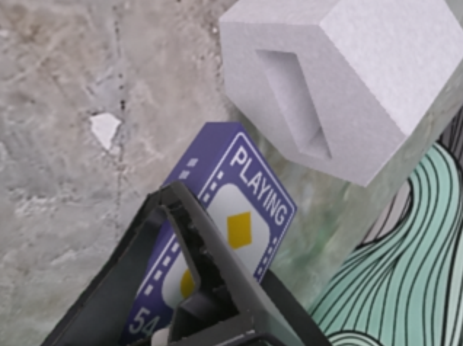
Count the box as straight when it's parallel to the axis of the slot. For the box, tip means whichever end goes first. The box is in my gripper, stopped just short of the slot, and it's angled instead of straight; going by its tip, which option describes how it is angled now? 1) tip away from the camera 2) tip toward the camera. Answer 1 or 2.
1

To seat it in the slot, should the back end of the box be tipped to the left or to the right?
left

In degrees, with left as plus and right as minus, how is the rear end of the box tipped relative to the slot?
-9°

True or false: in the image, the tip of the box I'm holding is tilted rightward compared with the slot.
False

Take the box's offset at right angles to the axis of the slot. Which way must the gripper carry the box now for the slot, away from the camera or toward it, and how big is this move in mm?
Toward the camera, 15.3 mm.

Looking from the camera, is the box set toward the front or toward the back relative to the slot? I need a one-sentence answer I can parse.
It is set toward the back.

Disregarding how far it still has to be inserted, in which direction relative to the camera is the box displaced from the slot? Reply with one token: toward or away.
away

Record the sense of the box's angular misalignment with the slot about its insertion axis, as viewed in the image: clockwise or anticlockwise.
anticlockwise
